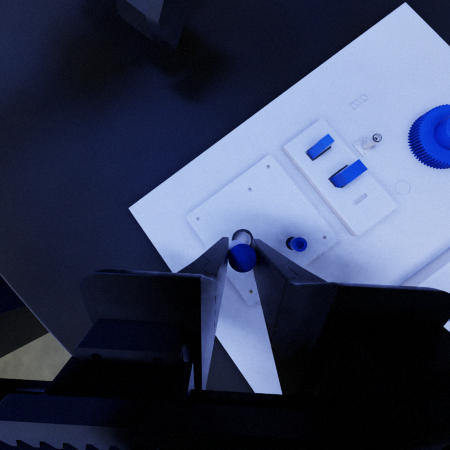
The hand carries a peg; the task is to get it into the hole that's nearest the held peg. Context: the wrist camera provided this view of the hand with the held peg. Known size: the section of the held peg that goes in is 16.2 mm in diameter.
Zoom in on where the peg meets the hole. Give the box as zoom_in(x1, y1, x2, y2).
zoom_in(190, 190, 290, 290)
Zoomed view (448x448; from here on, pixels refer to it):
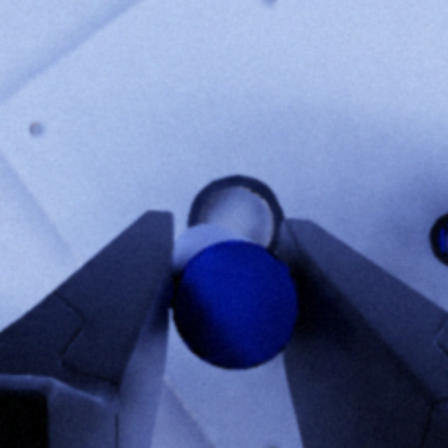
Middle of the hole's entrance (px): [235, 224]
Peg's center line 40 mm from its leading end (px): [228, 293]
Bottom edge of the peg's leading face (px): [208, 308]
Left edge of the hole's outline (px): [197, 224]
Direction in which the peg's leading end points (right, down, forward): [0.00, 0.05, 1.00]
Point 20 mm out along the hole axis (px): [241, 227]
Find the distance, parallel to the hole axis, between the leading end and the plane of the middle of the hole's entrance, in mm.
Hard to tell when looking along the axis: roughly 16 to 34 mm. A look from the side would settle it.
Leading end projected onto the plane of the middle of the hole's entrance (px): [206, 256]
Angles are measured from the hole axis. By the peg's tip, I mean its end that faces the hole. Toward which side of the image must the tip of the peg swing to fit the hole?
Right
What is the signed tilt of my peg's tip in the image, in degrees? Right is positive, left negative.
-3°
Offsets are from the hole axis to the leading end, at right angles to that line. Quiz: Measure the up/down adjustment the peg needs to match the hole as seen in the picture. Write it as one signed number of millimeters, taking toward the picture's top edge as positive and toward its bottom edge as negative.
+7.2 mm
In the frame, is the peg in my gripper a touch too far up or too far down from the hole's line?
down
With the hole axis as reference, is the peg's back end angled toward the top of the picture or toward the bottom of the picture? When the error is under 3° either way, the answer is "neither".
neither
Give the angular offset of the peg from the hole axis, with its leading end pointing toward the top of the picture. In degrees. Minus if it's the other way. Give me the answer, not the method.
1
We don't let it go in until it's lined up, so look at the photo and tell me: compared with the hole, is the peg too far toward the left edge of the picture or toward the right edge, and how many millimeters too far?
Toward the left edge, 6.6 mm
